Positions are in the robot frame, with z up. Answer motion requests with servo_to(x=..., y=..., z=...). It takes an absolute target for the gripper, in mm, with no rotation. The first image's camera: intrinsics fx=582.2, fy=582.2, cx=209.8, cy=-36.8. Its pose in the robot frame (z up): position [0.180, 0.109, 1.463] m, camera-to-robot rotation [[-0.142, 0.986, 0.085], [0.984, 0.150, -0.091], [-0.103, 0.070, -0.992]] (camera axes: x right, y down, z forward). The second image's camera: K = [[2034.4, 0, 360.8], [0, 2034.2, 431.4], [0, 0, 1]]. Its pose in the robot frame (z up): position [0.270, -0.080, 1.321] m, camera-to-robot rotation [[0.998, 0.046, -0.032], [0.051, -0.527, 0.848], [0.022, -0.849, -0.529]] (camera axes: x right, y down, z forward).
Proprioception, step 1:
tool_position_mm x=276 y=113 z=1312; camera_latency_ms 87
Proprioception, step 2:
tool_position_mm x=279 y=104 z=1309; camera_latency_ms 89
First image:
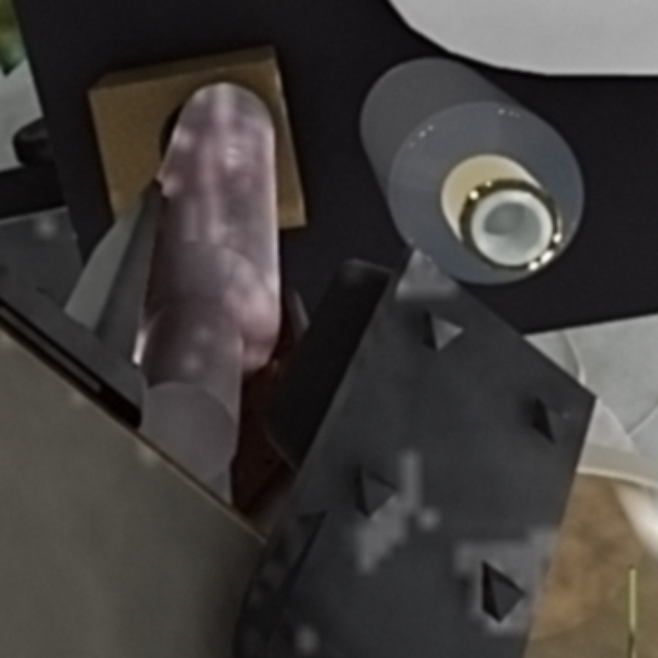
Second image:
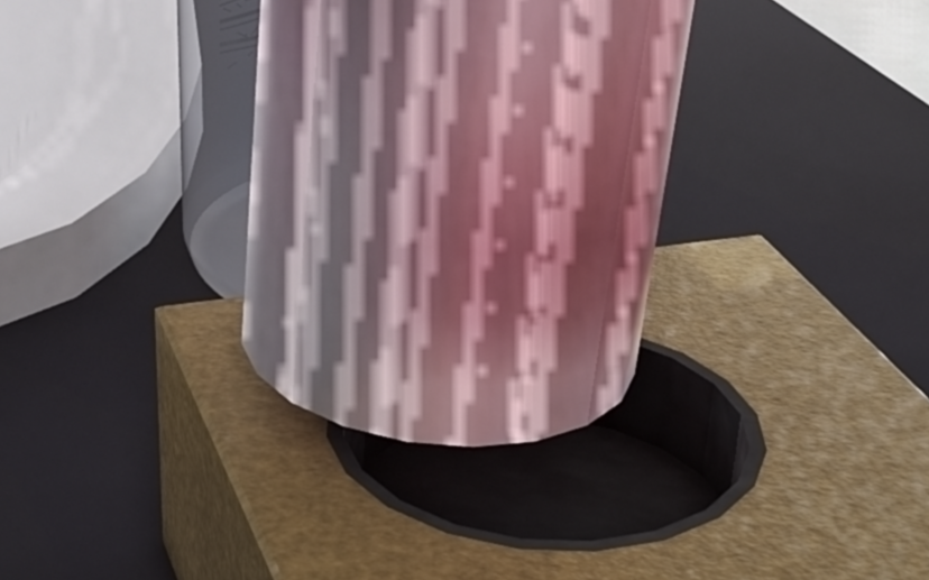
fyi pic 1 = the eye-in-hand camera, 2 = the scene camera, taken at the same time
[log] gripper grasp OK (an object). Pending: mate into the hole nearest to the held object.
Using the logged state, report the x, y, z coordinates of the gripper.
x=279 y=104 z=1309
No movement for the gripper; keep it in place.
servo_to(x=279, y=104, z=1309)
